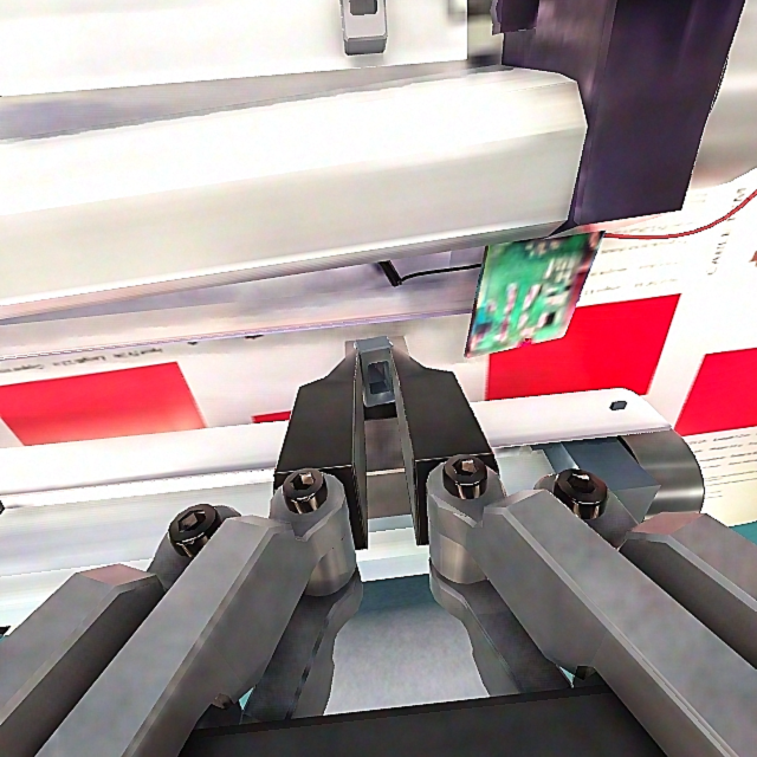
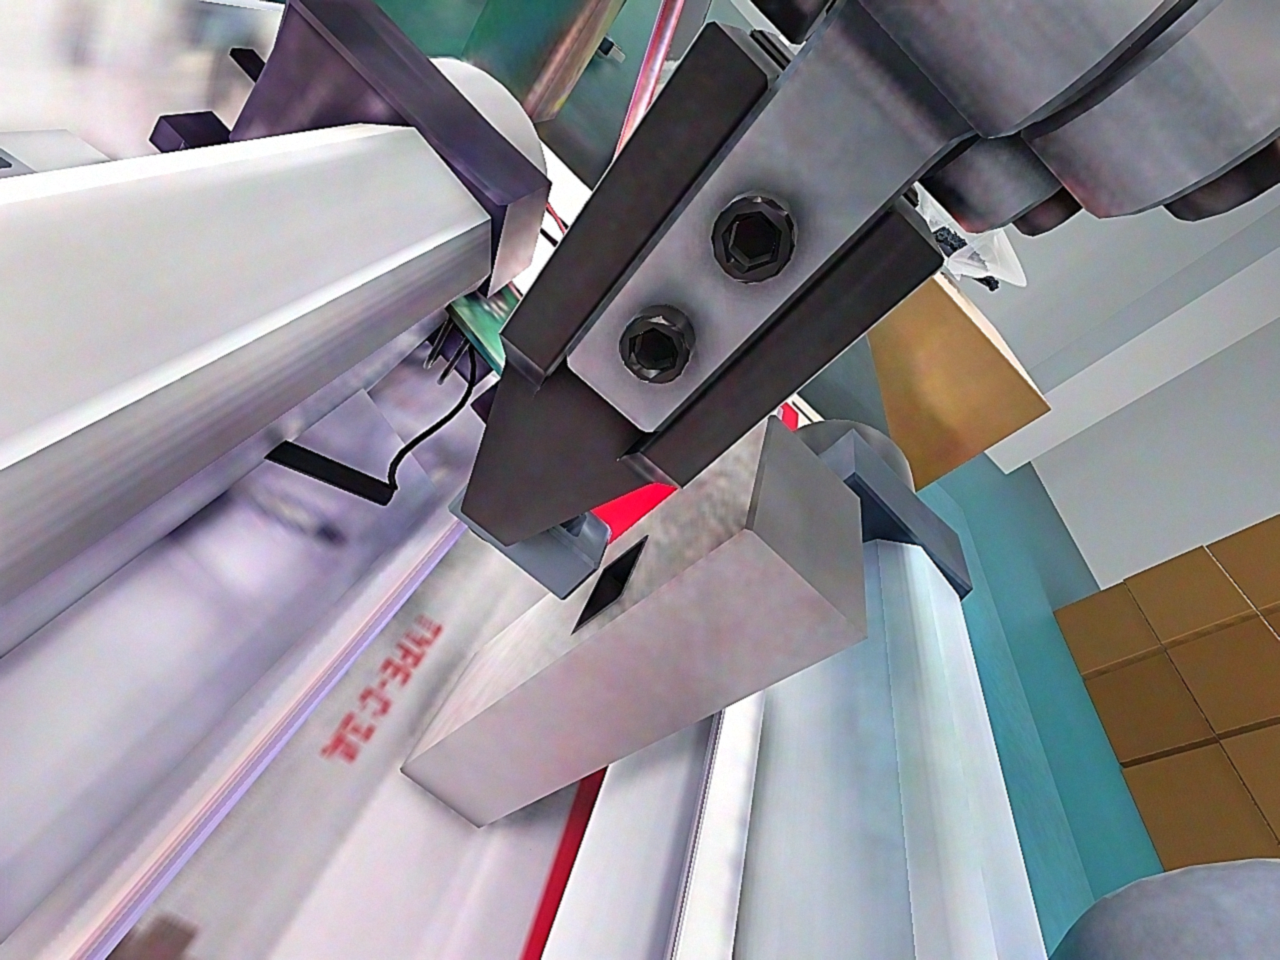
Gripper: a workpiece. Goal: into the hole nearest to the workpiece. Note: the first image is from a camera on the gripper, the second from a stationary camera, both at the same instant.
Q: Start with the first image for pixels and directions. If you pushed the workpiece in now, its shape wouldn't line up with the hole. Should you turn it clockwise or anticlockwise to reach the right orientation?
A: Turn it clockwise.

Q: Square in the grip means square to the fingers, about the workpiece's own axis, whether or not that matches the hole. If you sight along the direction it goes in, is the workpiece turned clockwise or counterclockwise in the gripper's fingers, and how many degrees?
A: Counterclockwise, 11.2 degrees

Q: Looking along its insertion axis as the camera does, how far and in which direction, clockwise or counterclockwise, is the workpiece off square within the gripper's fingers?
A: It's 11.2° counterclockwise off square in the fingers.

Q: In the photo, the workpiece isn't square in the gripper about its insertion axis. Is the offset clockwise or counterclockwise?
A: Counterclockwise
